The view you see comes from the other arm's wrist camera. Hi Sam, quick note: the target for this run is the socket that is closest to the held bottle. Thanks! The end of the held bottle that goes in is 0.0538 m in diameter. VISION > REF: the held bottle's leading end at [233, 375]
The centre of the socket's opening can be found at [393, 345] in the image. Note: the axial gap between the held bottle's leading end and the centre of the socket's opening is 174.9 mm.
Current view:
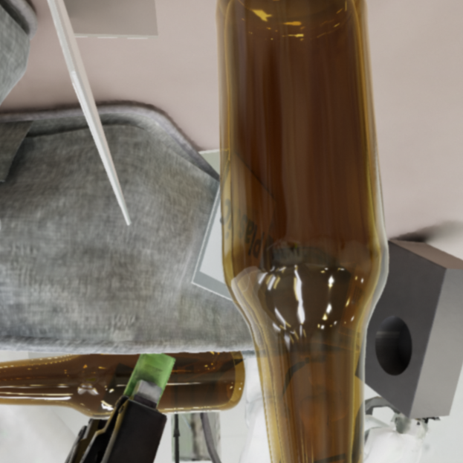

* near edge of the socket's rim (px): [412, 344]
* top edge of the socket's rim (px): [391, 315]
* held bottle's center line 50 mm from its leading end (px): [170, 377]
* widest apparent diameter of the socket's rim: 59 px
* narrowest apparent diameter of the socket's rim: 37 px
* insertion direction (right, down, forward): [0.85, 0.08, 0.52]
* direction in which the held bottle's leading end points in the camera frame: [0.86, 0.08, 0.51]
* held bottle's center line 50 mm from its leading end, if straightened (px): [171, 377]
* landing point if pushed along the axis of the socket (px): [409, 368]
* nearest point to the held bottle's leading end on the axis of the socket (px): [221, 348]
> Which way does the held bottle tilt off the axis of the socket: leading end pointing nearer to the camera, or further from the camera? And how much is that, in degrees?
nearer, 1 degree
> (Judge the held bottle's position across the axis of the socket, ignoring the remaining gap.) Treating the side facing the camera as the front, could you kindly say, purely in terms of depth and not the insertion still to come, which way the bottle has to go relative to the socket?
Toward the back
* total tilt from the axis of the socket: 1 degree
